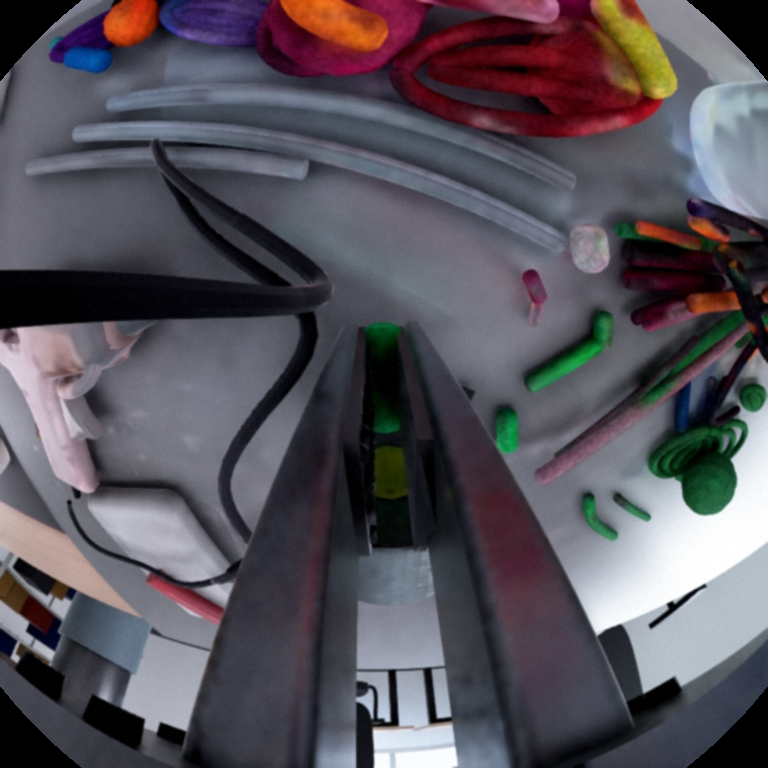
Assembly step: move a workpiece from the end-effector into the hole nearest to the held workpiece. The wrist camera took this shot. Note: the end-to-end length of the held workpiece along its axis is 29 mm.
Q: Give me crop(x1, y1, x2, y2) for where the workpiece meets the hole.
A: crop(260, 260, 510, 510)
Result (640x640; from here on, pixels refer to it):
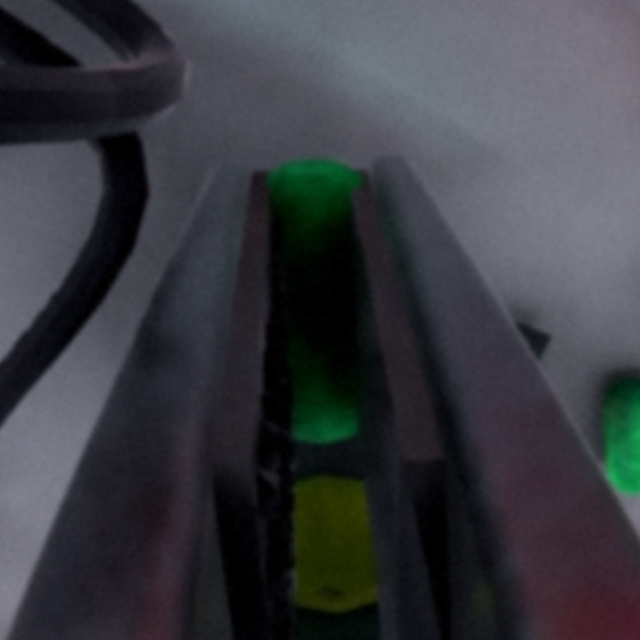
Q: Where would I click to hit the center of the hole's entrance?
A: x=330, y=538
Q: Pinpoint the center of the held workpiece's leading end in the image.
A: x=322, y=428
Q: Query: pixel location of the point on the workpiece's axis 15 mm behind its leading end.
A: x=316, y=299
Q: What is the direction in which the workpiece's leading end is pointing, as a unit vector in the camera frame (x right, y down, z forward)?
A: [0.04, 0.91, 0.41]
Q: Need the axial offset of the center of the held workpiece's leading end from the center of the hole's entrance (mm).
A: 6.7
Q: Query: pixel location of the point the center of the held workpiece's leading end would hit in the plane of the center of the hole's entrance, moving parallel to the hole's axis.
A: x=323, y=476
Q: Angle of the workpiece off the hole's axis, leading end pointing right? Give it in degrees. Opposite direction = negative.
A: 2
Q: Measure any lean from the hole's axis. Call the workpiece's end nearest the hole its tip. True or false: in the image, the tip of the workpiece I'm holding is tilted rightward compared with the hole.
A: True
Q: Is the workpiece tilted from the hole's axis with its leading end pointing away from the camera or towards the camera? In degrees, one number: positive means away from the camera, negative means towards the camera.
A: -4
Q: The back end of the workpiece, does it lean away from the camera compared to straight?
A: Yes
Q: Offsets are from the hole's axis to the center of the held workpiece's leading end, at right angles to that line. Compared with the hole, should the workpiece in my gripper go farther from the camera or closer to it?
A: It should go closer to the camera.
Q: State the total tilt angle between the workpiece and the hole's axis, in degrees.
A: 5
